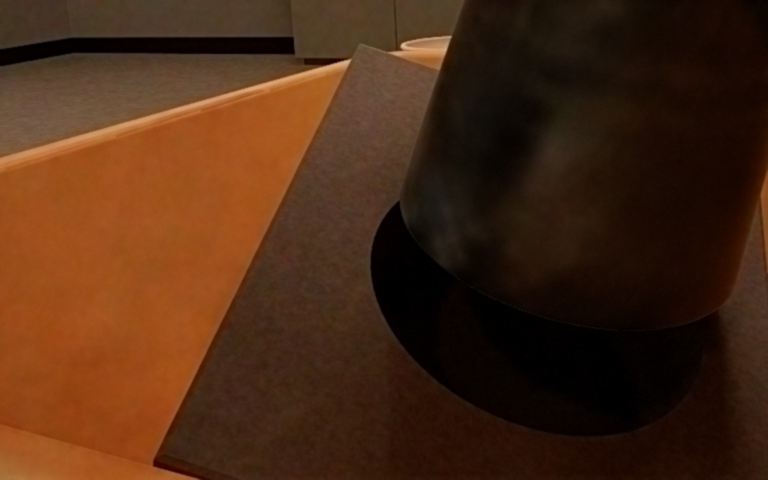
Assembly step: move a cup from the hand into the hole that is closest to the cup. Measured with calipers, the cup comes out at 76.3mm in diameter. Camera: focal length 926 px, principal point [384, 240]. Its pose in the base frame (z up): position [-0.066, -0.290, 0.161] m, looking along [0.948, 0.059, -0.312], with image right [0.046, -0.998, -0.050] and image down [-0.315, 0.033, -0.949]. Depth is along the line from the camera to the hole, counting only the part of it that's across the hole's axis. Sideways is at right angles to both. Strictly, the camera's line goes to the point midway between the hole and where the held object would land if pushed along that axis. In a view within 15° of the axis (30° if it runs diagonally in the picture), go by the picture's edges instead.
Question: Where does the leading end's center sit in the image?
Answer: [565, 225]

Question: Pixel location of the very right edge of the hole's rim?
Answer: [699, 369]

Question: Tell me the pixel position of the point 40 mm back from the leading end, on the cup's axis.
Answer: [615, 60]

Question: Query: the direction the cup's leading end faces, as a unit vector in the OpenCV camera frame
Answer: [-0.14, 0.82, 0.55]

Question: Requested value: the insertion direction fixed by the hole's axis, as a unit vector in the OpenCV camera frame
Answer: [-0.21, 0.68, 0.70]

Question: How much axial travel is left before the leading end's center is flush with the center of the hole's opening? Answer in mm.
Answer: 10.4 mm

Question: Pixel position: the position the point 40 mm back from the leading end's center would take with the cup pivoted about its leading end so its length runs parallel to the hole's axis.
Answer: [637, 83]

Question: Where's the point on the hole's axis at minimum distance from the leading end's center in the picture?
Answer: [554, 257]

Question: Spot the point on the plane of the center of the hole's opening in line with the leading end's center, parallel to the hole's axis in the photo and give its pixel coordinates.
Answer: [550, 255]

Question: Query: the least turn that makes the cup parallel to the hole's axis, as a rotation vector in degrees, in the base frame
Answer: [5, -11, -1]

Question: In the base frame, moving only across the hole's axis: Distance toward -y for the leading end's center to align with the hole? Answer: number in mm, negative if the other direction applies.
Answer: -3.8

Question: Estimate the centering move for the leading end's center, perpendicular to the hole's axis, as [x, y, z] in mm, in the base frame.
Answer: [-10.2, 3.8, -4.1]

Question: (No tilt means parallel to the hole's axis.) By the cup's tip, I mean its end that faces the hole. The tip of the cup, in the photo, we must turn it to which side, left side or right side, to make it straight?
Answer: left

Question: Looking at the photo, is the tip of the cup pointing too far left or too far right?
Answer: It's pointing too far right.

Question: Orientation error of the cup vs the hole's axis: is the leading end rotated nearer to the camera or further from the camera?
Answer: Nearer

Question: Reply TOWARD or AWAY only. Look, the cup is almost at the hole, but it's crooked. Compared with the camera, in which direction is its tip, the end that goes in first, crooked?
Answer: TOWARD

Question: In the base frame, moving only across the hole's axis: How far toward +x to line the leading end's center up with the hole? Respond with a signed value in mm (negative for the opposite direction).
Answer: -10.2

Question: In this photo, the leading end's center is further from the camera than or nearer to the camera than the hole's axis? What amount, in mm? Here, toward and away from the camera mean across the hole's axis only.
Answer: Further, 11.6 mm
